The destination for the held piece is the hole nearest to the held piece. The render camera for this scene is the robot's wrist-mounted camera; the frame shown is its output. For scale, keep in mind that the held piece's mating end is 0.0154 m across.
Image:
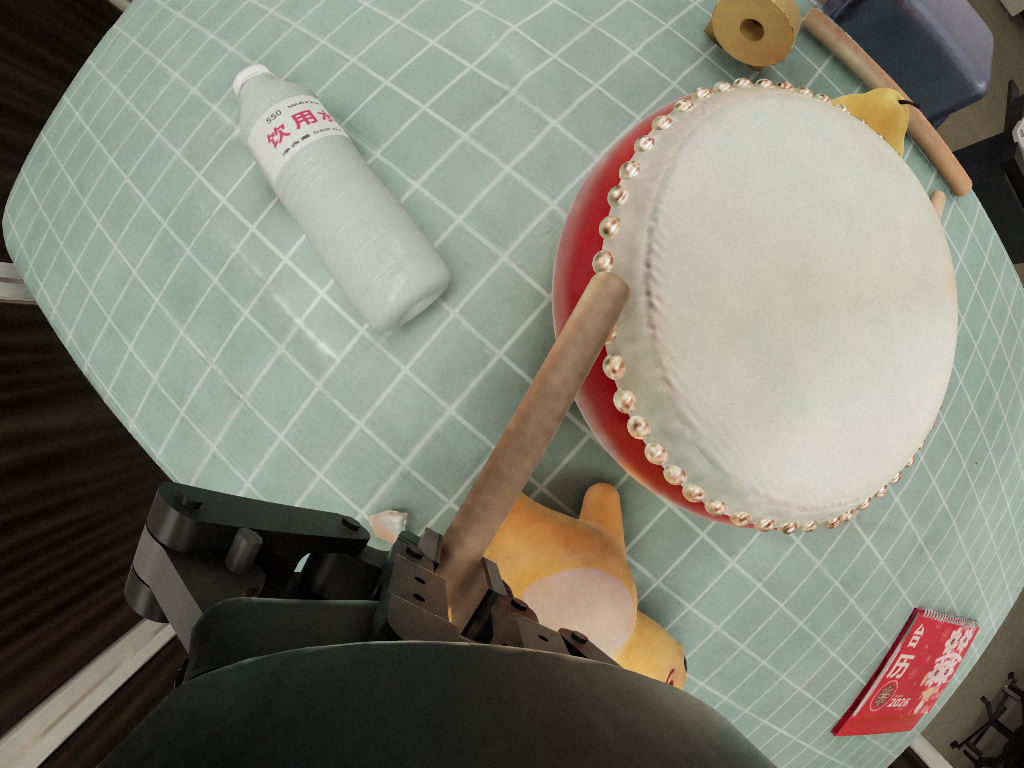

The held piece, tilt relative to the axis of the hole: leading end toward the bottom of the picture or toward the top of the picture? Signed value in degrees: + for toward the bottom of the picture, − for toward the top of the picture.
-9.5
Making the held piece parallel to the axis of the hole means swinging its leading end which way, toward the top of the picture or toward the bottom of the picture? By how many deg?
down, 9.5 degrees
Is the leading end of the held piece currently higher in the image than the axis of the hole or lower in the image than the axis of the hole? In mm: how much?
lower, 0.7 mm
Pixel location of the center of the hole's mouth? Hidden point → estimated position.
(752, 30)
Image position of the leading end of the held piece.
(615, 279)
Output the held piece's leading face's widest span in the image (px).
36 px
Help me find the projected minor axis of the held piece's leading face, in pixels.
13 px
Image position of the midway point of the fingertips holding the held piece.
(446, 573)
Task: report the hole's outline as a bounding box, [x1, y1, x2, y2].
[739, 18, 764, 41]
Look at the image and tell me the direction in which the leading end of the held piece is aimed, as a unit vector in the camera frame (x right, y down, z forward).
[0.50, -0.86, 0.07]
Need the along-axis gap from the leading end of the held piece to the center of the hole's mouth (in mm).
242.6 mm
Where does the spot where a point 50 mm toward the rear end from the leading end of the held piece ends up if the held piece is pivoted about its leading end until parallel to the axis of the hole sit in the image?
(543, 392)
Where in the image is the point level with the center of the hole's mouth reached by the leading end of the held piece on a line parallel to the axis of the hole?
(762, 36)
